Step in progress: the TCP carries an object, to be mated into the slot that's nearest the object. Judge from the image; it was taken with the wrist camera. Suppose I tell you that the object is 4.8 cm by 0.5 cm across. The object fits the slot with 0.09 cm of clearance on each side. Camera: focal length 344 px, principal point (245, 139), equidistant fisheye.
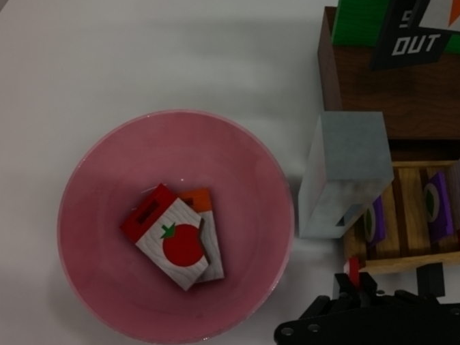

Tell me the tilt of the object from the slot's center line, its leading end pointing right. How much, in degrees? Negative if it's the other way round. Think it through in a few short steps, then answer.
Leading end at (350, 262)
10 mm back along its center line: (350, 278)
If it were straight, that would be at (350, 278)
The difference has a component of 0.2 px left
At about 1.68 px/mm, that's 0.2 / 1.68 = 0.1 mm
Its tail end leans asin(0.1 / 10) = 1° that way, so its leading end points right
Answer: +1
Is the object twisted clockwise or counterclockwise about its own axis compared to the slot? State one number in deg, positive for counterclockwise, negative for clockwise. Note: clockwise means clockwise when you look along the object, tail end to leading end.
+9
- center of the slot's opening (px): (347, 216)
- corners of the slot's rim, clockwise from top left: (351, 204), (363, 203), (344, 226), (334, 226)
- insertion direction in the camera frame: [0.02, -0.88, 0.47]
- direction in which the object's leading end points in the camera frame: [0.03, -0.89, 0.45]
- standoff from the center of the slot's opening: 27.6 mm
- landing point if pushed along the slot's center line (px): (347, 218)
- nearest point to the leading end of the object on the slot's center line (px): (350, 261)
